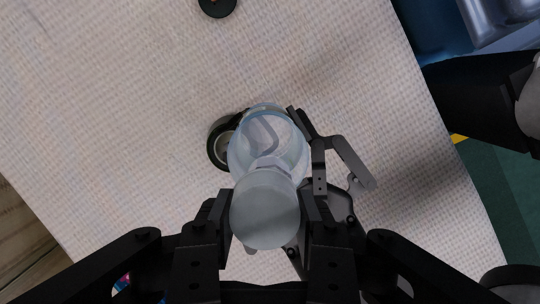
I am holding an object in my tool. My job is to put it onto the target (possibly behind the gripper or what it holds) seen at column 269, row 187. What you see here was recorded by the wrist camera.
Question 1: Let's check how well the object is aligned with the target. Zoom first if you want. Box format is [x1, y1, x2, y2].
[200, 150, 310, 260]
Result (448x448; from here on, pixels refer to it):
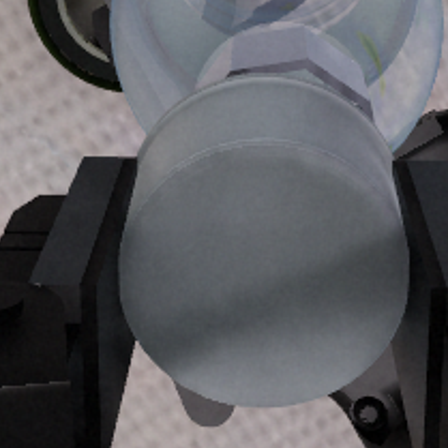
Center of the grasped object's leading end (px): (264, 202)
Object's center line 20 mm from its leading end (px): (264, 275)
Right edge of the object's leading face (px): (401, 199)
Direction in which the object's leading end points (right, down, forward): [-0.01, -0.25, 0.97]
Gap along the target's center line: 13 mm
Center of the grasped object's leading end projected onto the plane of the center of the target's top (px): (264, 164)
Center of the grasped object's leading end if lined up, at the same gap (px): (285, 190)
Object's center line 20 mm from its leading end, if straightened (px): (265, 273)
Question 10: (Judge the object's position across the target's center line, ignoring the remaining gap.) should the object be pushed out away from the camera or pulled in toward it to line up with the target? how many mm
pulled in toward the camera, 1 mm
